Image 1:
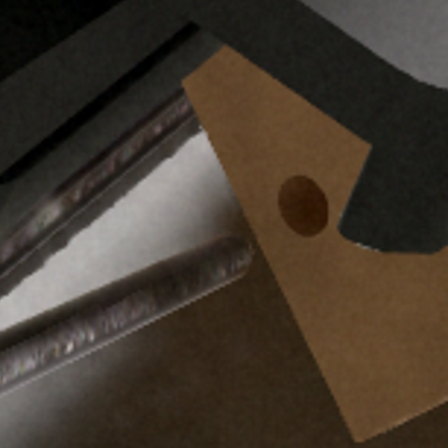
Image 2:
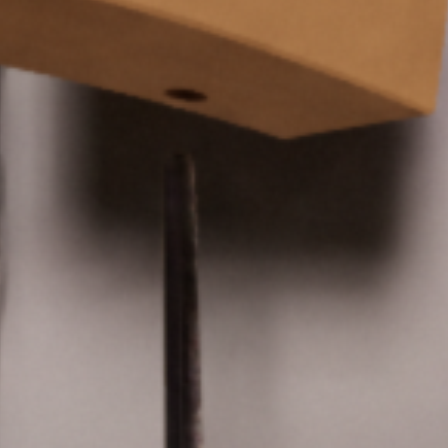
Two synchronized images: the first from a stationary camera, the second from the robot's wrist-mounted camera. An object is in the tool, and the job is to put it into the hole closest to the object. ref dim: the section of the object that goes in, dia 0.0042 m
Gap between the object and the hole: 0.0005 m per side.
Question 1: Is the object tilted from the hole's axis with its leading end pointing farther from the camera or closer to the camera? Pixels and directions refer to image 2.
Farther
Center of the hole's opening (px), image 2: (185, 95)
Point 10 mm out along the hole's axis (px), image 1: (227, 239)
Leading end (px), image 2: (178, 154)
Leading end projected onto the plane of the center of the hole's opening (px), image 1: (294, 227)
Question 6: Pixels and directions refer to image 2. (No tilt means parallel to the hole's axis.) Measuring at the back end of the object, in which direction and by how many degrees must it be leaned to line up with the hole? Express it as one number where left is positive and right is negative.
+9°
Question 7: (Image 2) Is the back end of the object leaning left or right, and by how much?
Right, 9°
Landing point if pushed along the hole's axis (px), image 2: (186, 100)
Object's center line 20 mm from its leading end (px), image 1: (137, 299)
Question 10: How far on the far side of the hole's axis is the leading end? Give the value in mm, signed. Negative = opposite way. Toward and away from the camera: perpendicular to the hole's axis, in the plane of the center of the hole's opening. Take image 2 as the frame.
+2
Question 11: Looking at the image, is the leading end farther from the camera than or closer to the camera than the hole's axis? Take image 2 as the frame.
Farther
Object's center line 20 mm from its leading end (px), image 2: (181, 304)
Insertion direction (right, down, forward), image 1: [0.60, -0.26, 0.76]
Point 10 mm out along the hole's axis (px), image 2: (173, 171)
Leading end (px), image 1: (239, 252)
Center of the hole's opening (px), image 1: (303, 205)
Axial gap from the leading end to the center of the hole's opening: 7 mm
